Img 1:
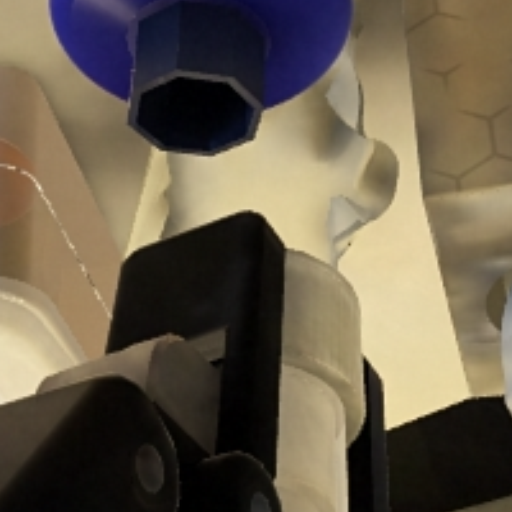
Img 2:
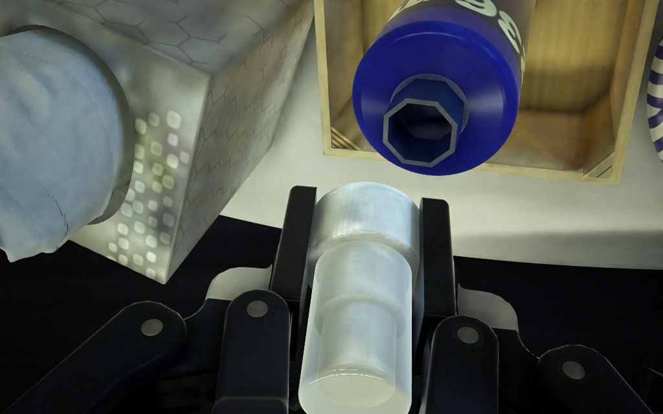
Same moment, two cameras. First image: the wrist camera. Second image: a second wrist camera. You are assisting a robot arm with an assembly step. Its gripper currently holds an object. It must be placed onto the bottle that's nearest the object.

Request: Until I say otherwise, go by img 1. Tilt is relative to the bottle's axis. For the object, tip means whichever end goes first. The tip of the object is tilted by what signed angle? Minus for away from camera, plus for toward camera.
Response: -13.7°
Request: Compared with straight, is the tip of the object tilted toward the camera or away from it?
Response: The tip is tilted 13.7° away from the camera.
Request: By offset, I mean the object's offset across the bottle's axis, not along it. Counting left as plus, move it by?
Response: 10 mm
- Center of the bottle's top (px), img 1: (194, 116)
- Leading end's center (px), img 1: (259, 314)
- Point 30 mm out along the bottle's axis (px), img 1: (186, 282)
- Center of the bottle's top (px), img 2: (418, 133)
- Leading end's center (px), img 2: (366, 224)
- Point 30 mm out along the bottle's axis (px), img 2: (395, 188)
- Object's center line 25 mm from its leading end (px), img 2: (361, 301)
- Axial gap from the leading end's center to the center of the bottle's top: 35 mm
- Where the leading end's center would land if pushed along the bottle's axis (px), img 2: (396, 157)
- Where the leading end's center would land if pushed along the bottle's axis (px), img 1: (261, 116)
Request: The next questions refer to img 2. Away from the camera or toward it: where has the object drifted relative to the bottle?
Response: Away from it
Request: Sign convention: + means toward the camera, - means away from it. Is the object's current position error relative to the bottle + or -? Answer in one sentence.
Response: The error is -.
